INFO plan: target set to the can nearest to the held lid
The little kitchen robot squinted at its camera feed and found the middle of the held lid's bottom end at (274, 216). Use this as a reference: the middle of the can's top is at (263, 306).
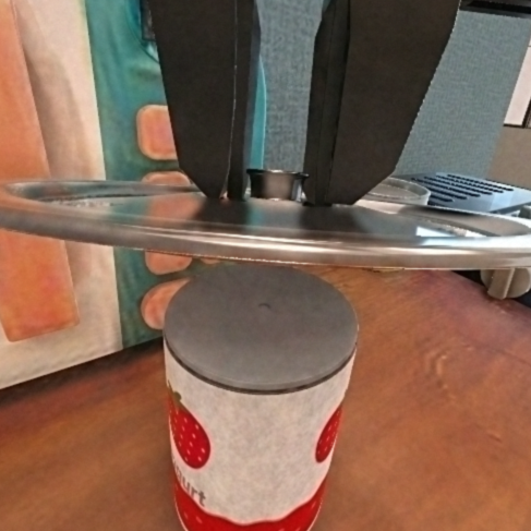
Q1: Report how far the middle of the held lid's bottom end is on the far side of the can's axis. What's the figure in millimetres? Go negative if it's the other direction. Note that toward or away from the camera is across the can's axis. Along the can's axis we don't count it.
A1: 0.0
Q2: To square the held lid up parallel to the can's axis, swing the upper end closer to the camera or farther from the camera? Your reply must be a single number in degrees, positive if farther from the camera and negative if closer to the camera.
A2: -13
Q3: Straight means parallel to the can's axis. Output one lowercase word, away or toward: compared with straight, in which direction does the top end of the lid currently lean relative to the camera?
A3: away
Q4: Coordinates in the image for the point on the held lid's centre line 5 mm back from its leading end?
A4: (275, 193)
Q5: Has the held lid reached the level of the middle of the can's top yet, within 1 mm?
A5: No
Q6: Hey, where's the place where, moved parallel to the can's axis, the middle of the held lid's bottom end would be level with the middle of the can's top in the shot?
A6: (266, 306)
